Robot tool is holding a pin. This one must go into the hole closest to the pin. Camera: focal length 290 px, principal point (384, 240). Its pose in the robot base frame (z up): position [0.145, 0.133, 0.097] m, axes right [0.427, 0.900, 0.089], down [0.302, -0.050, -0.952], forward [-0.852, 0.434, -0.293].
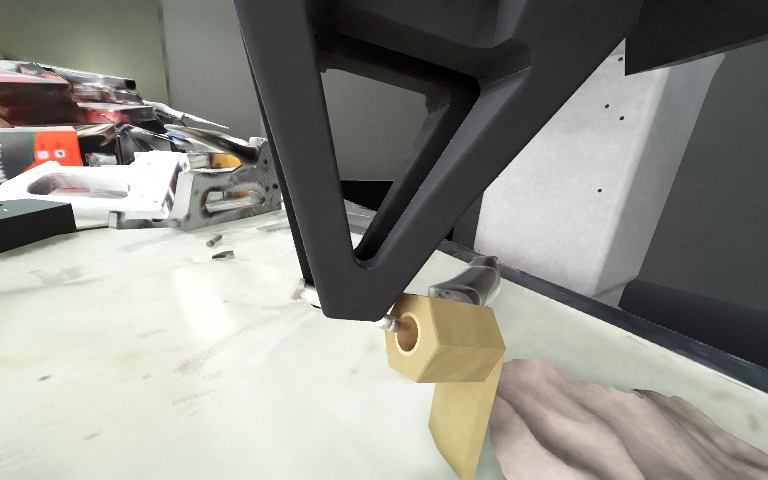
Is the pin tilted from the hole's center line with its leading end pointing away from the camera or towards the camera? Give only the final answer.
Towards
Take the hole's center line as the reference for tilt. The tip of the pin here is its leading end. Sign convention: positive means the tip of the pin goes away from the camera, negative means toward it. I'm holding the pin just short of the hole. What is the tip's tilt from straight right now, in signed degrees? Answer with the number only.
-9
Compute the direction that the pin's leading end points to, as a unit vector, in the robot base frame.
[0.24, 0.89, -0.40]
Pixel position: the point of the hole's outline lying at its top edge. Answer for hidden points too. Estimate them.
(408, 315)
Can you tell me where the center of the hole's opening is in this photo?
(407, 333)
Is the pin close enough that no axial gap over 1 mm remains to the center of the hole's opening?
Yes
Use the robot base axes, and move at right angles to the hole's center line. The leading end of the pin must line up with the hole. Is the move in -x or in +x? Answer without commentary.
+x
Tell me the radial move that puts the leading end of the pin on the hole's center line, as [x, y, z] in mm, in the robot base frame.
[3.7, 0.1, 0.3]
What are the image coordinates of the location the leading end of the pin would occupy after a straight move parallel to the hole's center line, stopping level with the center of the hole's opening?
(399, 326)
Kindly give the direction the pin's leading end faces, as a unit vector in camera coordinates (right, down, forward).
[0.87, 0.41, 0.30]
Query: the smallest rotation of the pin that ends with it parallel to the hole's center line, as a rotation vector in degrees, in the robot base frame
[7, 4, 13]
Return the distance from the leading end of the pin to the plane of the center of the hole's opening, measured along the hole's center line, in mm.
0.8
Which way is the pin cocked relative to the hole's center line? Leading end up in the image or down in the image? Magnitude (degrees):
13 degrees down
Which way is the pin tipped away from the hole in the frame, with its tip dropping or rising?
dropping
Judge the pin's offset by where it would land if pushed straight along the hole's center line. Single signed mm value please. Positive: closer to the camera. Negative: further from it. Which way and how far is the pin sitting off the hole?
-3.4
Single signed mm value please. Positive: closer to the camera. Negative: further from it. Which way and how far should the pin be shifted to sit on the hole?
3.4
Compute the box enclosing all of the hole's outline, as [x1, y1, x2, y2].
[397, 315, 418, 351]
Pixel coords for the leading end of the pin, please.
(397, 326)
